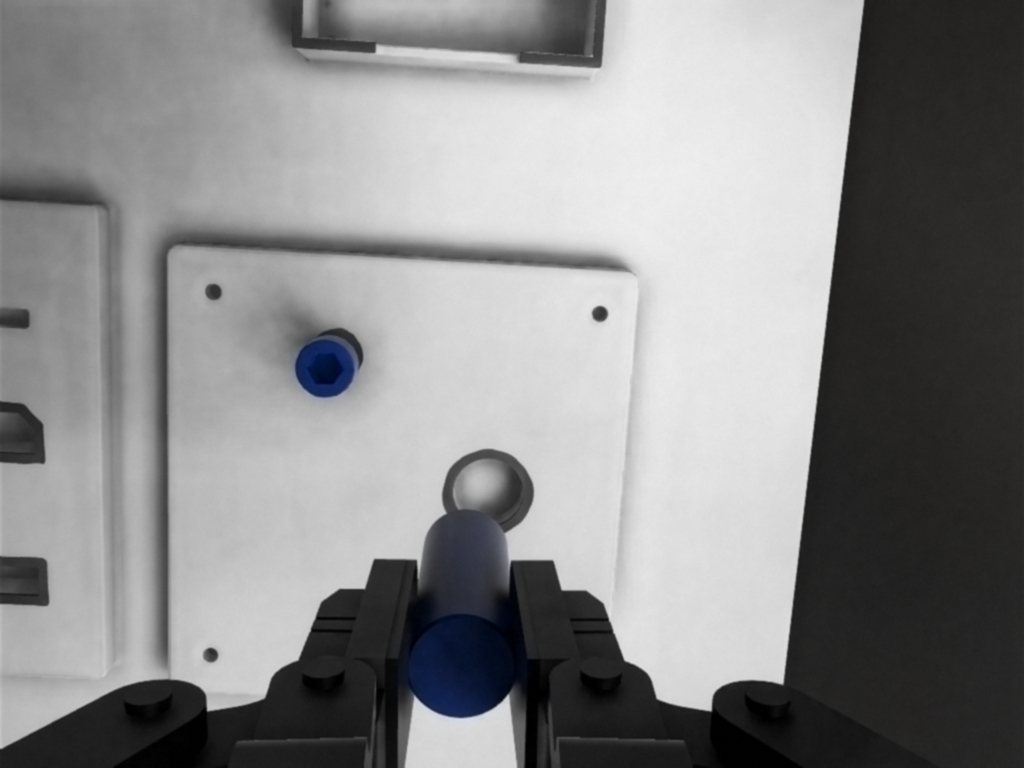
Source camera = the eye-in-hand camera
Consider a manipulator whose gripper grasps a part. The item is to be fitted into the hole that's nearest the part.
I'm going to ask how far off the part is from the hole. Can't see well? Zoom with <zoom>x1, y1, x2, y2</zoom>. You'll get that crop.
<zoom>300, 330, 680, 710</zoom>
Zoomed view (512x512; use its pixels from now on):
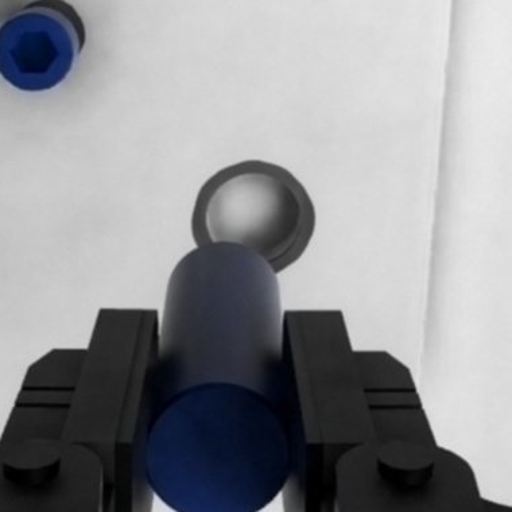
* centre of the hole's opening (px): (253, 219)
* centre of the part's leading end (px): (223, 294)
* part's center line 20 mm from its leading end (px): (221, 349)
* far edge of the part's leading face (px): (222, 348)
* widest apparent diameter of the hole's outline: 96 px
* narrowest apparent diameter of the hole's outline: 91 px
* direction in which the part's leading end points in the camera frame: [-0.03, -0.19, 0.98]
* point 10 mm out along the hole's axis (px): (254, 236)
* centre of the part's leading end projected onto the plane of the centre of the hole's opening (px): (227, 201)
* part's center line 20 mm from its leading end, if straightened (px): (220, 348)
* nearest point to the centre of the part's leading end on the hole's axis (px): (255, 316)
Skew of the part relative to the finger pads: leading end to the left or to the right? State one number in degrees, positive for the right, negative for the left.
0.7
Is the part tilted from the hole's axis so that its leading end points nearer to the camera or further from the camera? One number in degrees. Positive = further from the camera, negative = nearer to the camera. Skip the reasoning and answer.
-0.4
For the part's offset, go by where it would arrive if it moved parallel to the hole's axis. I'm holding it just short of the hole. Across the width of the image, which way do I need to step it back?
To the right.
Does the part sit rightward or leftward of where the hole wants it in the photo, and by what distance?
Leftward, 5 mm
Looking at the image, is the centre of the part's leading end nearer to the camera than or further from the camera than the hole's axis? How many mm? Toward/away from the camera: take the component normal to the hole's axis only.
3 mm nearer
